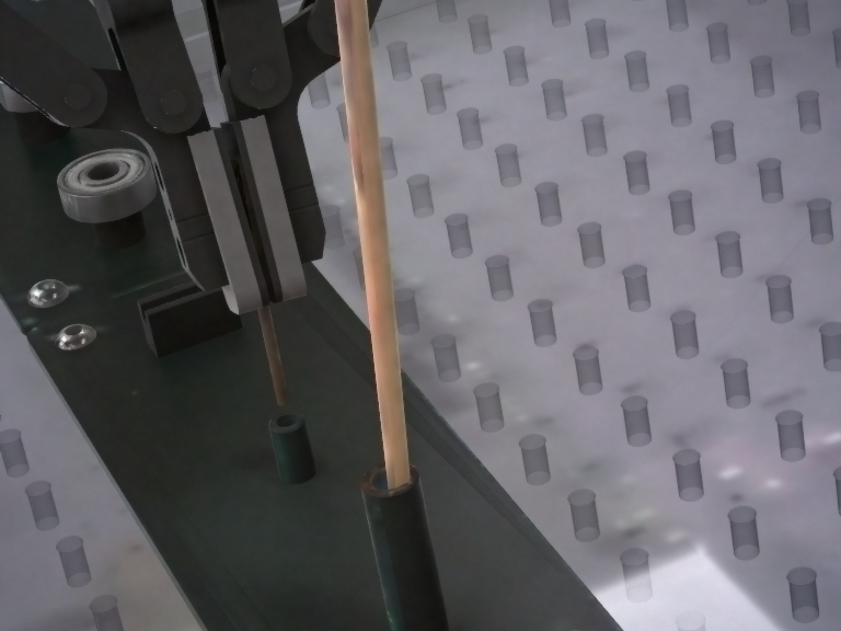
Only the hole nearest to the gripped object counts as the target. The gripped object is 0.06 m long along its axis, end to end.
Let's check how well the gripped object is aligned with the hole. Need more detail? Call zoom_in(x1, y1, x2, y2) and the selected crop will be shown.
zoom_in(170, 290, 370, 490)
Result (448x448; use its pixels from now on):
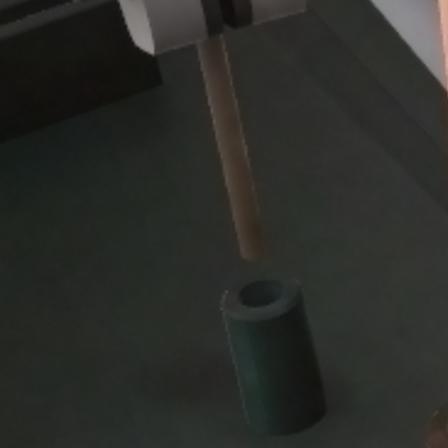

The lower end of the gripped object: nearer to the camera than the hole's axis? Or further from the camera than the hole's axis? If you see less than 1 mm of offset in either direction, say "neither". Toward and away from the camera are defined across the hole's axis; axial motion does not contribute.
nearer

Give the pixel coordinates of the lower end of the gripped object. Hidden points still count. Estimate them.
(254, 254)

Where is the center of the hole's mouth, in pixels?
(261, 293)

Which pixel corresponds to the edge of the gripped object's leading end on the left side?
(241, 257)

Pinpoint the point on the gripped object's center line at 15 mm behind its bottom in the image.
(227, 123)

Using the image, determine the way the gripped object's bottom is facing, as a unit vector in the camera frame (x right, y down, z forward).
[0.15, 0.84, 0.53]

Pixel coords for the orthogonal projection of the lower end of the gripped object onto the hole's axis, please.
(250, 245)

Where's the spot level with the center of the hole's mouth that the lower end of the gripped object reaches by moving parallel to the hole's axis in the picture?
(265, 302)
